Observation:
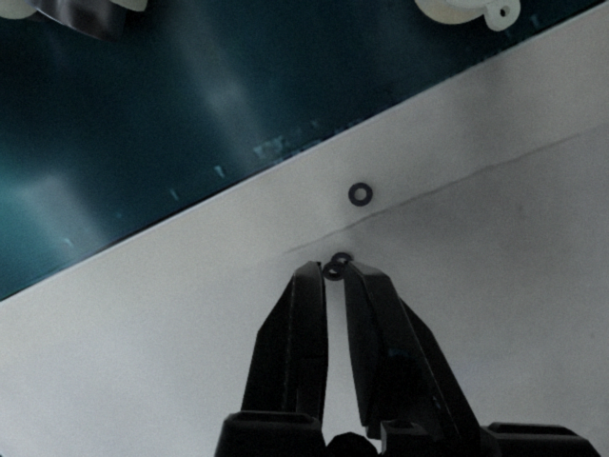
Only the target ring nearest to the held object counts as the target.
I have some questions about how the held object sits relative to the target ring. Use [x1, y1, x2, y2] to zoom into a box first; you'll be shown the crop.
[290, 230, 390, 330]
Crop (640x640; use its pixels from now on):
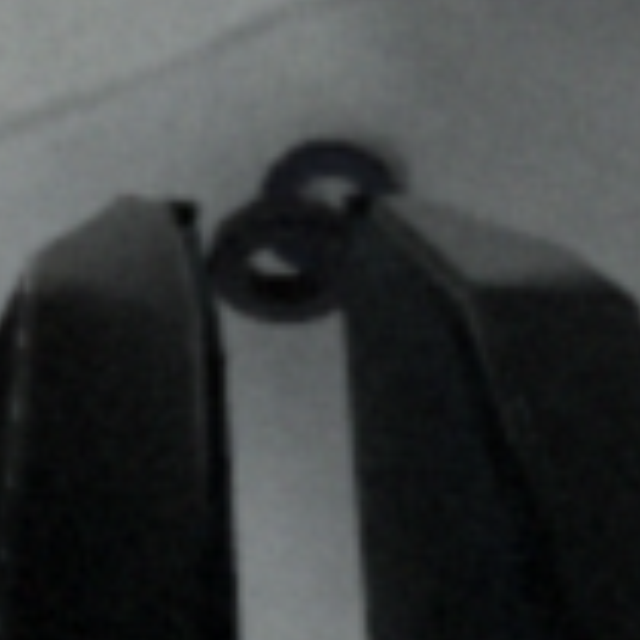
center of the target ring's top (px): (329, 214)
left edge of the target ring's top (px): (258, 224)
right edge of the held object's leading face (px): (365, 240)
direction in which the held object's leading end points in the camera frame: [0.04, -0.65, 0.76]
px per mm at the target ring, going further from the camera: 13.9
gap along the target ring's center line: 11.7 mm
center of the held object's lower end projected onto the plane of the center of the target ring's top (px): (277, 172)
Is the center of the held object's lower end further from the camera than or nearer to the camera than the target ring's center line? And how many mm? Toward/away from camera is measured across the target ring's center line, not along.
3.5 mm nearer
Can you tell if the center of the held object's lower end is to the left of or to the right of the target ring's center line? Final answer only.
left
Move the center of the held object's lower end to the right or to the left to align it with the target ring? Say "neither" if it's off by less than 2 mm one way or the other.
right
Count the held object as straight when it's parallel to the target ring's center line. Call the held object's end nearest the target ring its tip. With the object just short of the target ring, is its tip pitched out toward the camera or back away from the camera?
Out toward the camera
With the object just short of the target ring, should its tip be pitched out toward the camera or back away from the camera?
Back away from the camera
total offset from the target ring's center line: 4.6 mm
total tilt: 24.1°
